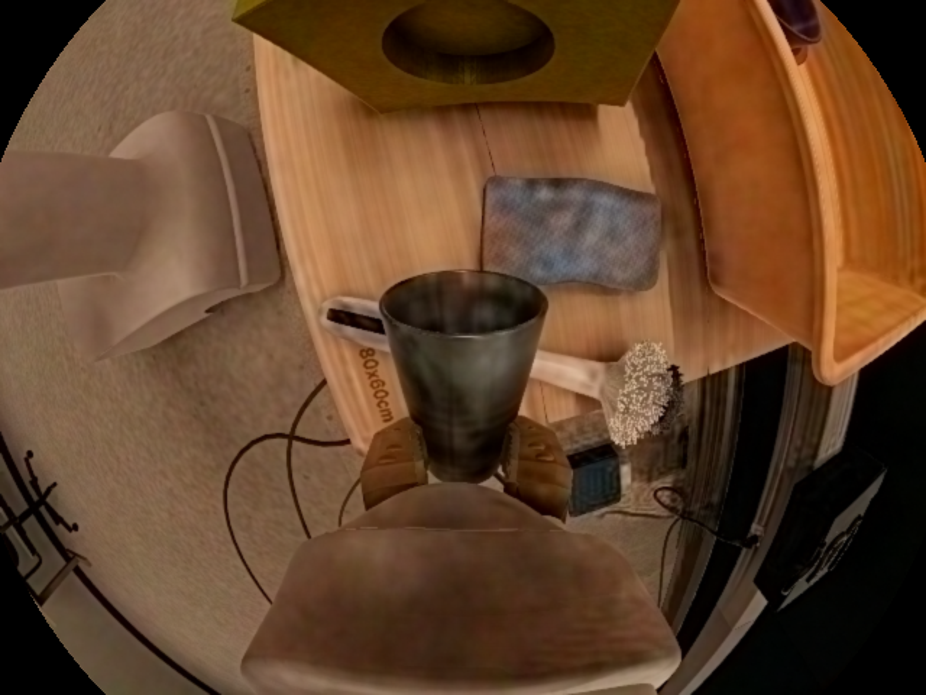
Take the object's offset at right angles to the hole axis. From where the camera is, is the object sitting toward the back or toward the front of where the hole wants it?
back
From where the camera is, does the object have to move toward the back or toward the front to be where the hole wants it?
front
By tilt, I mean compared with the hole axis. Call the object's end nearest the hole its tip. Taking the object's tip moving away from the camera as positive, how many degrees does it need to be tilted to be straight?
14.4°
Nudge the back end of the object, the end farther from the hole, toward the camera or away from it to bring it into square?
Toward the camera
